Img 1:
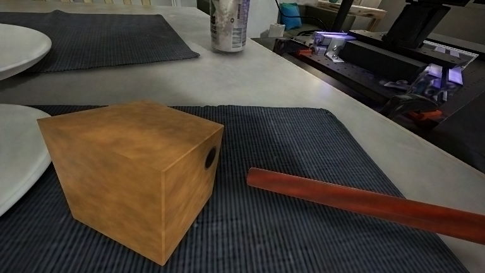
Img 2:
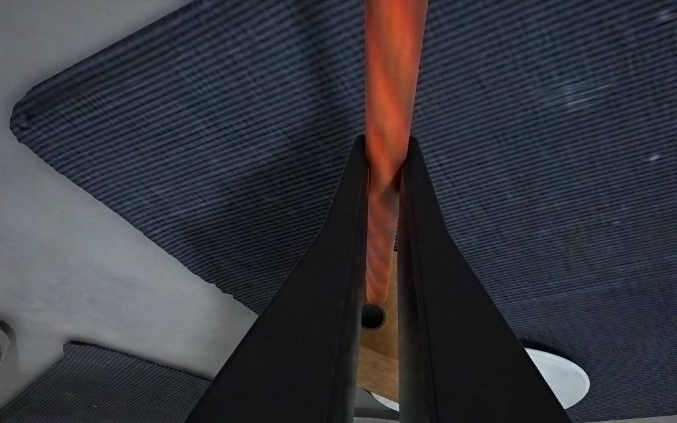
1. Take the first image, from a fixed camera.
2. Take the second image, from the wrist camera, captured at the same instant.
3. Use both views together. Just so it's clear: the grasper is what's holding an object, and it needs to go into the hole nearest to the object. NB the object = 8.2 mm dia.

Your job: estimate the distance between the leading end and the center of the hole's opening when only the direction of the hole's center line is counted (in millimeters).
21
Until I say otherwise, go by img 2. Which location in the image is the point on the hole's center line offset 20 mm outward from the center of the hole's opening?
(371, 294)
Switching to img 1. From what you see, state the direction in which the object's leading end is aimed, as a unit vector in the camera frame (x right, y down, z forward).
[-0.92, -0.12, 0.37]
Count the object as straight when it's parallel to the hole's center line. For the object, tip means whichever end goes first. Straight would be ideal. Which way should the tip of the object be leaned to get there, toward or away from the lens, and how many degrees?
Toward the lens, 13°
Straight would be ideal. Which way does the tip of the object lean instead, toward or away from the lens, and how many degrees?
Away from the lens, 13°
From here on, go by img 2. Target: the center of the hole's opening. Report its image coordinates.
(371, 316)
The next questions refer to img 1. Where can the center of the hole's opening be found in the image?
(210, 157)
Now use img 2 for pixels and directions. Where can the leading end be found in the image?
(376, 295)
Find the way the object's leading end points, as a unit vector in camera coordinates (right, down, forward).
[0.05, 0.36, 0.93]
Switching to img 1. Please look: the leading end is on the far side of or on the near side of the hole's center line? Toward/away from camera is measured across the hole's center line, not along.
Near side
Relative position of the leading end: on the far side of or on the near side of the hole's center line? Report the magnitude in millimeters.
2 mm to the near side
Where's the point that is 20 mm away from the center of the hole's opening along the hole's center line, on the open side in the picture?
(248, 172)
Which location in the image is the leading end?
(250, 176)
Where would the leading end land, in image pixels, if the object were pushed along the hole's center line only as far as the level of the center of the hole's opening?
(208, 160)
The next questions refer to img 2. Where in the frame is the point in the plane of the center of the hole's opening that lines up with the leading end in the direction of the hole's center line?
(376, 318)
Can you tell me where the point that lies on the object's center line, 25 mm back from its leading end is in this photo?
(377, 279)
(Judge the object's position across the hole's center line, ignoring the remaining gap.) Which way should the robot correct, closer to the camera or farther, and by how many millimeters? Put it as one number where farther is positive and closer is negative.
+1 mm
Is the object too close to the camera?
Yes.
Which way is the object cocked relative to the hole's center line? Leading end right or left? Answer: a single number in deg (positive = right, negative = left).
0
